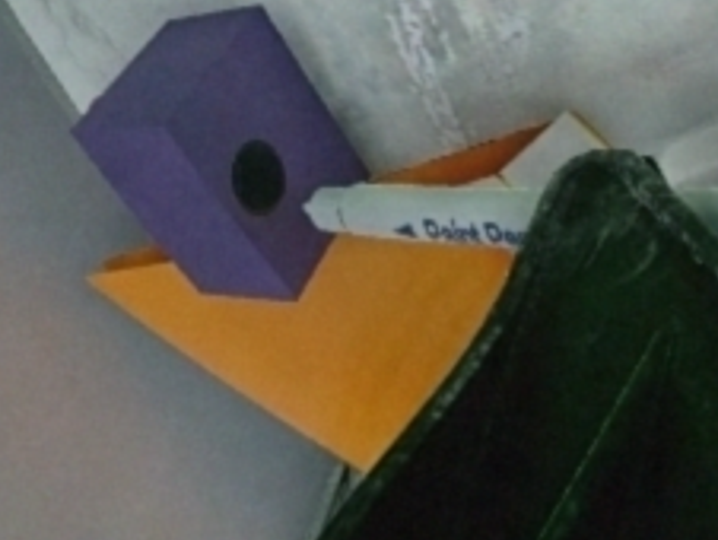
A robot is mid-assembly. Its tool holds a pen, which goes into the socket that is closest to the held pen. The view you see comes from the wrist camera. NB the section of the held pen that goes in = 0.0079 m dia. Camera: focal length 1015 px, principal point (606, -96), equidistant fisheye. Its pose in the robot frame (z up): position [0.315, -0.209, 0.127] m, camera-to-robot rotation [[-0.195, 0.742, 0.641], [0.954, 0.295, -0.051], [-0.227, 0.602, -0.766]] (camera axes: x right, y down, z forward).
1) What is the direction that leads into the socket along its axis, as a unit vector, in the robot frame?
[0.57, -0.82, 0.00]
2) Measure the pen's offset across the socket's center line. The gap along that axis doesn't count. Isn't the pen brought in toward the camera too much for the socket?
Yes
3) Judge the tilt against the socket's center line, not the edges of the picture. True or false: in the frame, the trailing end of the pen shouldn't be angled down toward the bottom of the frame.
True
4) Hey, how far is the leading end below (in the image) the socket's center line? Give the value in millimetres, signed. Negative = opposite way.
5.8
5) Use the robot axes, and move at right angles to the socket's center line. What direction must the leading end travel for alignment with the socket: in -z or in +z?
-z
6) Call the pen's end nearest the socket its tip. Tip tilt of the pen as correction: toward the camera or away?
As correction, the tip should be tilted 6° toward the camera.
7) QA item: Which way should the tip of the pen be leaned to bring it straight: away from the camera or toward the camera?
The tip should be leaned 6° toward the camera.
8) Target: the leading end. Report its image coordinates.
(306, 206)
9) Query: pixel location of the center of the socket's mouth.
(259, 178)
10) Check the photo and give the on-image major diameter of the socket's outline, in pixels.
66 px
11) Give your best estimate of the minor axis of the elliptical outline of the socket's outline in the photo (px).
46 px
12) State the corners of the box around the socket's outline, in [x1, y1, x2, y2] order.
[235, 145, 282, 210]
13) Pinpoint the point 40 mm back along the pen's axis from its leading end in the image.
(470, 217)
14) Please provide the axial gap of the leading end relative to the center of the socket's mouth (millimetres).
18.8 mm
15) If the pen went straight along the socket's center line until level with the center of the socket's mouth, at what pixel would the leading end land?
(237, 206)
